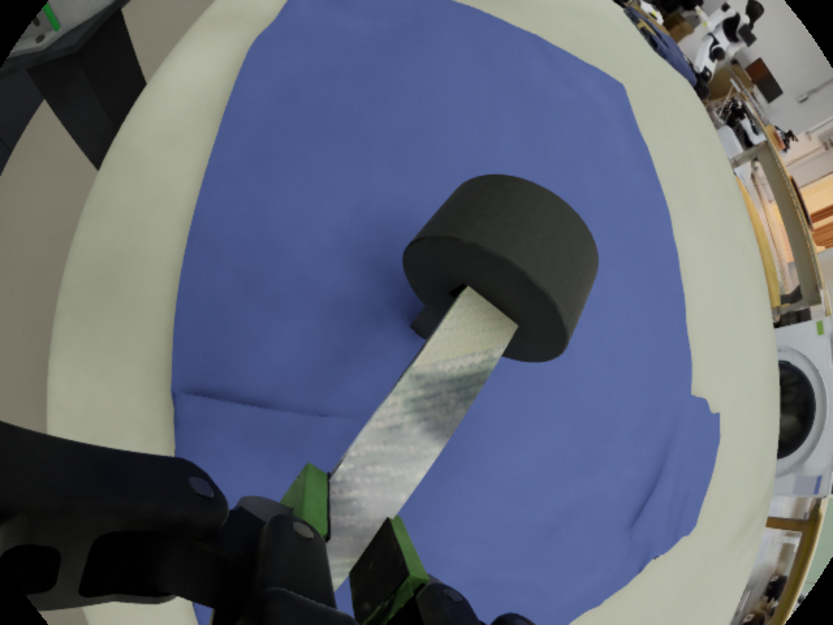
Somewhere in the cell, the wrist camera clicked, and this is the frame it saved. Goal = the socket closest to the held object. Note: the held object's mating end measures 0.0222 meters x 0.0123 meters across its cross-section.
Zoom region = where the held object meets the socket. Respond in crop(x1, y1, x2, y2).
crop(320, 230, 630, 540)
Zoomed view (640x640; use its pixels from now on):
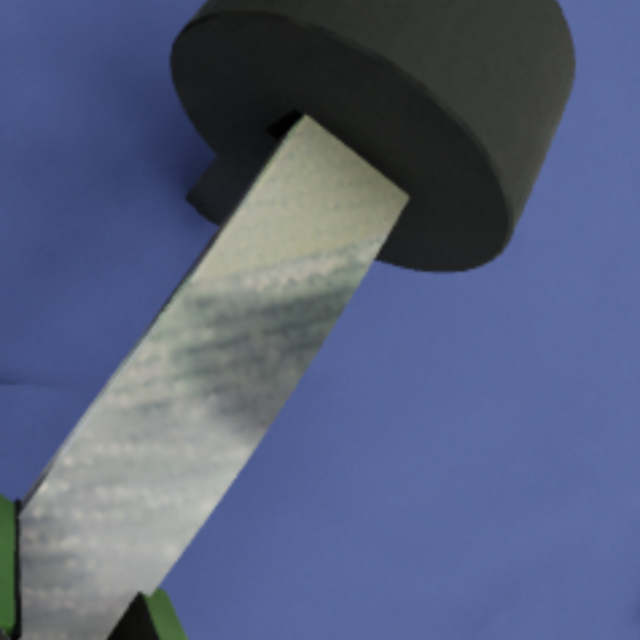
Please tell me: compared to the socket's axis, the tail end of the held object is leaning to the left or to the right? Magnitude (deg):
0°
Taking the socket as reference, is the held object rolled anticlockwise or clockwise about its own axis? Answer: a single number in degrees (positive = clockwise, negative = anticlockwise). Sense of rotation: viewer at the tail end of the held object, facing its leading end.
-6
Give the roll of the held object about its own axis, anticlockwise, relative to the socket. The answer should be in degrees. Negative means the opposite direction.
6
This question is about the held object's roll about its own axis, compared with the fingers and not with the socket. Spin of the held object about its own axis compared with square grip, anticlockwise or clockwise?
anticlockwise
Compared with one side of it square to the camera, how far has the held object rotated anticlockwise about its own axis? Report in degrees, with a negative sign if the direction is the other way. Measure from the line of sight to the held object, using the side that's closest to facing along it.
-12
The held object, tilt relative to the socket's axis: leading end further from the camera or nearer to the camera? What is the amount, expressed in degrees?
nearer, 1°
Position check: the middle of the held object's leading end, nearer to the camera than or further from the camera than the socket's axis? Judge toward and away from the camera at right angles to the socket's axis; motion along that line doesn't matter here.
nearer
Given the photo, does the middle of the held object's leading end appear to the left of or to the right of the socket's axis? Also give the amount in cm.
right, 0.26 cm
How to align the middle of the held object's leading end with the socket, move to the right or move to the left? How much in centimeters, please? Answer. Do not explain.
left, 0.26 cm
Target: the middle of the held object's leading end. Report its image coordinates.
(344, 165)
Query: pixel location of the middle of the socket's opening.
(328, 161)
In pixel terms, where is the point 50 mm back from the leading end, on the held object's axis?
(175, 418)
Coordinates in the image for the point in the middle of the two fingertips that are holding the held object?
(37, 592)
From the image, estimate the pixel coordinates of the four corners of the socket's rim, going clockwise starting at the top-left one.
(263, 128), (295, 108), (397, 196), (357, 207)
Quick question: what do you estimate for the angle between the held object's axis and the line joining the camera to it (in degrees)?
64°
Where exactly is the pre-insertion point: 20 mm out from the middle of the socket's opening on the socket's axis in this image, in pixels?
(269, 254)
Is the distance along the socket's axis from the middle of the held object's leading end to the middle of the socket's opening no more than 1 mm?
yes
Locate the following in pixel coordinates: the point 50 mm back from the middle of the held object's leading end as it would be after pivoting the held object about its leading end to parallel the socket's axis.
(177, 420)
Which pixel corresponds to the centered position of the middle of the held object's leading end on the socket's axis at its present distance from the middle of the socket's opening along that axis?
(327, 163)
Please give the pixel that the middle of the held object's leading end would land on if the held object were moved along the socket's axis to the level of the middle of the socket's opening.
(345, 163)
